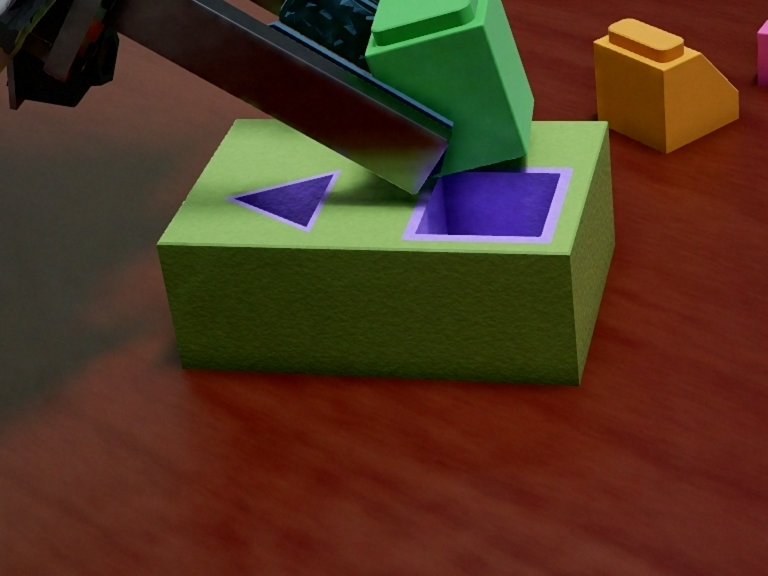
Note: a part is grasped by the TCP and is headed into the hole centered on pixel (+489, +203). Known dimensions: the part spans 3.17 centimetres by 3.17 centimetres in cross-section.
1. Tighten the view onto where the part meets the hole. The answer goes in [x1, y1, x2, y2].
[280, 0, 700, 420]
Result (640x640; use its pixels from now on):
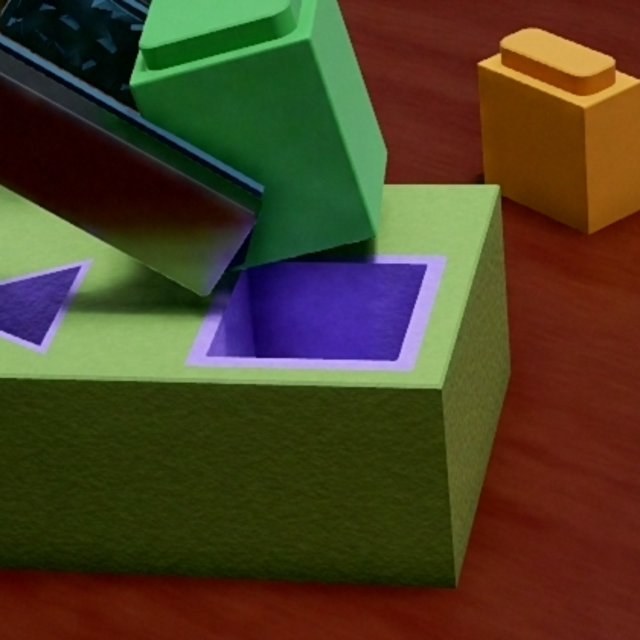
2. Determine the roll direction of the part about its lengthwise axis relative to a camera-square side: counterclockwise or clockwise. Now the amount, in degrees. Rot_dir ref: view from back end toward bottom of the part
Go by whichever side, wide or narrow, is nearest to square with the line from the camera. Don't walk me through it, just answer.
Clockwise, 14°
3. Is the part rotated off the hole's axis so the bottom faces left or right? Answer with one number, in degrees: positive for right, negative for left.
+12
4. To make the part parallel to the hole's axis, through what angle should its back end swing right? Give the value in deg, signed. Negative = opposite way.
+12
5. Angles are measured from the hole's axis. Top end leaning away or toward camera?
away
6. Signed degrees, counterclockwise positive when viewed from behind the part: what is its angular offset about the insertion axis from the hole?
+7
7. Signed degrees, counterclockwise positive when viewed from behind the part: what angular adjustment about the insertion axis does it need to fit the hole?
-7
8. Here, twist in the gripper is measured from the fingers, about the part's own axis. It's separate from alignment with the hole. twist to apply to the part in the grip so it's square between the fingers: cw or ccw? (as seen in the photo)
cw
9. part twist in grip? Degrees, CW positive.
-6°
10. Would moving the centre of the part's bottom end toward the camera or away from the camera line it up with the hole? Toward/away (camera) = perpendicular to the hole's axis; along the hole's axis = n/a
Toward
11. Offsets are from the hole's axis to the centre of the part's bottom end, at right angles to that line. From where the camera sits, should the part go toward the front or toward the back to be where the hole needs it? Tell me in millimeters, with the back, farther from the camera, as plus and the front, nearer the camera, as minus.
-24 mm
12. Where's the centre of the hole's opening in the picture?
x=318, y=309
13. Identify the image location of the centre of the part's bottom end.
x=296, y=214
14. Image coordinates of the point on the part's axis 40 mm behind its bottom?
x=224, y=12
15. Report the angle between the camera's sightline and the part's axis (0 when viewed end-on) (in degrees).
65°
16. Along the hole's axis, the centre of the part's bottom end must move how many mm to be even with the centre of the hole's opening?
6 mm
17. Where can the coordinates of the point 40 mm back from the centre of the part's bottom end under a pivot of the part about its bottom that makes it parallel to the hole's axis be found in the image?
x=275, y=4
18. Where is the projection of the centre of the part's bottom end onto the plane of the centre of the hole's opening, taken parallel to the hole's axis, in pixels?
x=299, y=244
